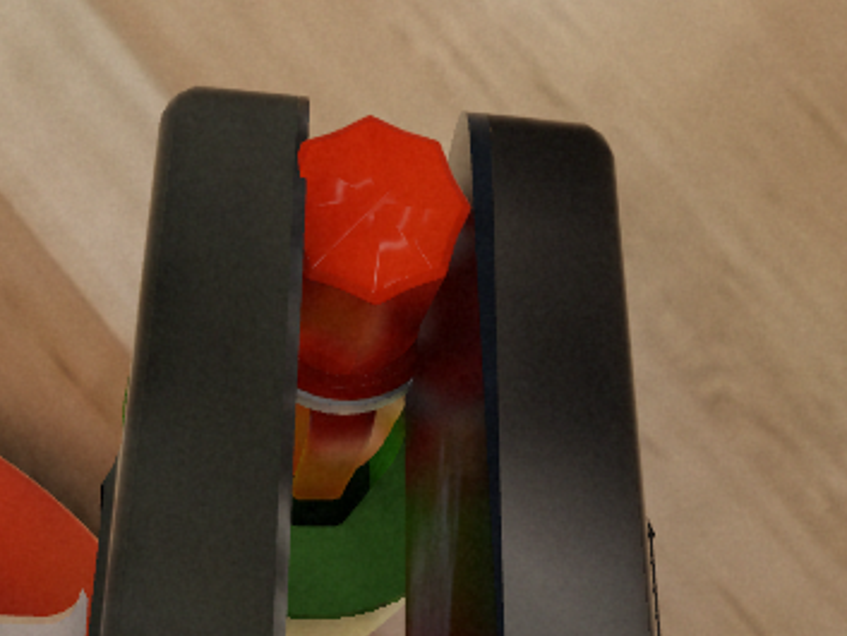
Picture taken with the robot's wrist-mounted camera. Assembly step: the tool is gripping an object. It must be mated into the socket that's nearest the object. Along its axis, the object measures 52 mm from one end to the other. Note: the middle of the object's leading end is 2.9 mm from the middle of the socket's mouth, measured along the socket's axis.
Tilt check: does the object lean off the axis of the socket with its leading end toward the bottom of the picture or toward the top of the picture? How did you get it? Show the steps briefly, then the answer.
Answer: Leading end at [315, 409]
50 mm back along its center line: [370, 233]
If it were straight, that would be at [380, 200]
The difference has a component of 33.2 px toward the bottom of the picture
At about 21.17 px/mm, that's 33.2 / 21.17 = 1.6 mm
Its back end leans asin(1.6 / 50) = 2° that way, so its leading end points toward the top of the picture
So: up

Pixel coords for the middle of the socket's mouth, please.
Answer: [314, 420]

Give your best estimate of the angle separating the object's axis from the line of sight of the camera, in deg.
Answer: 9°

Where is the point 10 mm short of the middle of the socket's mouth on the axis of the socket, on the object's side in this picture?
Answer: [322, 392]

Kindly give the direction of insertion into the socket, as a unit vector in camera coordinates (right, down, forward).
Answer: [-0.05, 0.35, 0.93]

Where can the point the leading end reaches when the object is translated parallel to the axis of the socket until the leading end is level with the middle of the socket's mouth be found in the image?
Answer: [313, 417]

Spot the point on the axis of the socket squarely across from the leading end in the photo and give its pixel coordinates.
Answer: [316, 412]

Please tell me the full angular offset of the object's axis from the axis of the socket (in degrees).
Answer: 2°
